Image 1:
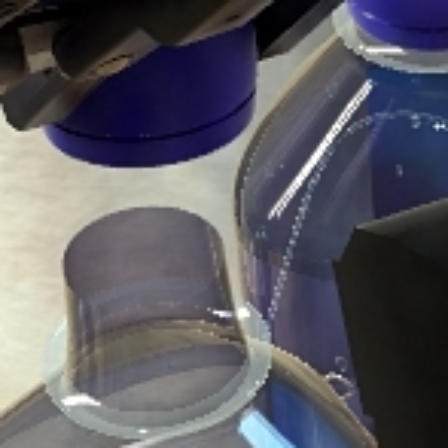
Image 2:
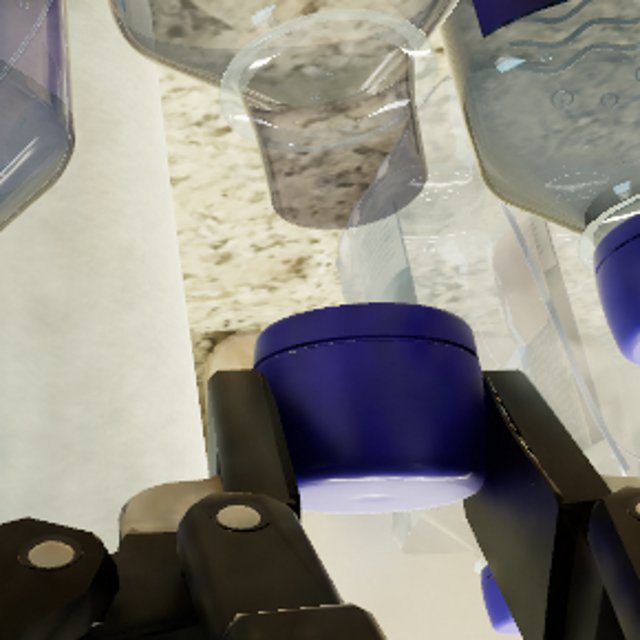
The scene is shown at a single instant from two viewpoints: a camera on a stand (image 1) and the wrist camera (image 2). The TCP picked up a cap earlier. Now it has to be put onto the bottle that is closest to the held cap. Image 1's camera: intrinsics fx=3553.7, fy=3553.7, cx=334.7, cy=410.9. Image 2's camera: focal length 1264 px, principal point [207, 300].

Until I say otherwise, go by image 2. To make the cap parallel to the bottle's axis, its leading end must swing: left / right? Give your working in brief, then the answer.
Leading end at [362, 335]
20 mm back along its center line: [371, 483]
If it were straight, that would be at [390, 475]
The difference has a component of 20.5 px left
At about 7.86 px/mm, that's 20.5 / 7.86 = 2.6 mm
Its tail end leans asin(2.6 / 20) = 7° that way, so its leading end points right
Answer: left

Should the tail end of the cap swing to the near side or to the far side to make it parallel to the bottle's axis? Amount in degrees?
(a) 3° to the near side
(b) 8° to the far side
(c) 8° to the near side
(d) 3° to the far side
c

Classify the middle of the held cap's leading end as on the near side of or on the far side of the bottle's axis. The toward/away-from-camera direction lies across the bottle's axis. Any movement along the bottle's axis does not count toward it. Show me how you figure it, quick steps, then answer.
Image 2: leading end at [362, 335], bottle at [348, 188]
Image 1: leading end at [149, 119], bottle at [143, 257]
Let g be the gap along the axis, d the offset away from image 2's camera, and s the offset to the right in image 2
s ≈ -2.2 mm
In image 2 it looks 19.6 mm out along the axis: 0.85 g + 0.53 d = 19.6
In image 1 it looks 3.2 mm across the axis (right is positive): -0.59 d - 0.8 s = 3.2
Solving: g = 24.6 mm, d = -2.4 mm
Answer: near side
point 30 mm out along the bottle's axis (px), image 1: [121, 88]
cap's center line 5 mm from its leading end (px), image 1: [145, 86]
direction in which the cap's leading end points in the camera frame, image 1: [0.07, 0.85, 0.53]
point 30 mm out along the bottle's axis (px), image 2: [387, 375]
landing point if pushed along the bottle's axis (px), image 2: [332, 182]
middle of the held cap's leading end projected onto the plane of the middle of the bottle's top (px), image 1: [167, 257]
